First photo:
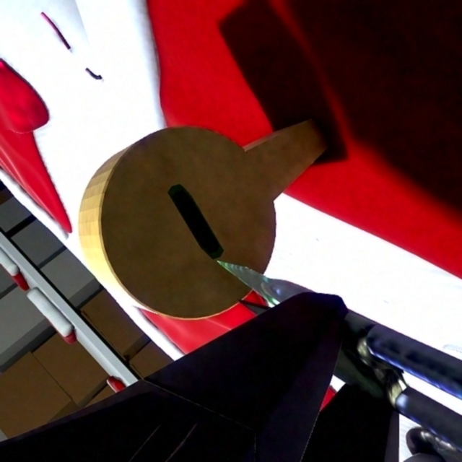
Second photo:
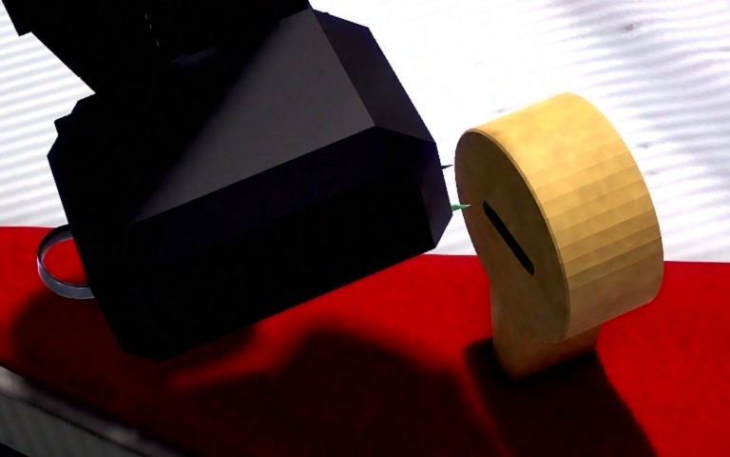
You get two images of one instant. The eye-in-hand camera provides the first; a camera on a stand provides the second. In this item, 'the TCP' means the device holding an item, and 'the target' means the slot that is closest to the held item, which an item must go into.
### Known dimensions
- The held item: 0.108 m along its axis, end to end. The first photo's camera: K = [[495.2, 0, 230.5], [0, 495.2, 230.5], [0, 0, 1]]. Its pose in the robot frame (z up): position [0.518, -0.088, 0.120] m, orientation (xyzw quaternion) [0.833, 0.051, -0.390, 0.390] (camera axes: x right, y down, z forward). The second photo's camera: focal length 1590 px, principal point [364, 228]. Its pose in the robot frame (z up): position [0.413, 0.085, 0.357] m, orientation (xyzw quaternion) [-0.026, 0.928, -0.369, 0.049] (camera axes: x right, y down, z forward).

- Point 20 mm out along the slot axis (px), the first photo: [228, 219]
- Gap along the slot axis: 0.0019 m
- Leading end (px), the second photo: [464, 184]
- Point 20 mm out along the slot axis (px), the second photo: [436, 267]
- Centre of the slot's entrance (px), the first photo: [196, 222]
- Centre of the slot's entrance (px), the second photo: [508, 237]
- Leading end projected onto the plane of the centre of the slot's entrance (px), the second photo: [471, 181]
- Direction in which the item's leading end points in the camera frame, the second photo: [0.94, -0.19, 0.29]
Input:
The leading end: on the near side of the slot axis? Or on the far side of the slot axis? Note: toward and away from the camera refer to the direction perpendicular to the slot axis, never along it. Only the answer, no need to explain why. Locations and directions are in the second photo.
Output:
Far side
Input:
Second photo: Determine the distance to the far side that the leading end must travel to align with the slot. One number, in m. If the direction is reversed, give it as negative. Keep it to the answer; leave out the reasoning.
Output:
-0.0095
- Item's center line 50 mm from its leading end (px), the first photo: [328, 336]
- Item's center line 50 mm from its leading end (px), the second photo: [275, 222]
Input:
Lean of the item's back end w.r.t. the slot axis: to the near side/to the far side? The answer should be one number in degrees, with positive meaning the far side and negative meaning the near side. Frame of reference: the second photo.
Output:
-2
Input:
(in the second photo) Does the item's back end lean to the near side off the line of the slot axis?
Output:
Yes
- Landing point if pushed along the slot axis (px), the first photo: [223, 279]
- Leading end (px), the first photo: [226, 279]
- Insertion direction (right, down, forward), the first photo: [-0.48, 0.02, 0.88]
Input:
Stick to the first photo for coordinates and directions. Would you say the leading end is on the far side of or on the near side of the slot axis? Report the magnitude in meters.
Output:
Far side, 0.0094 m
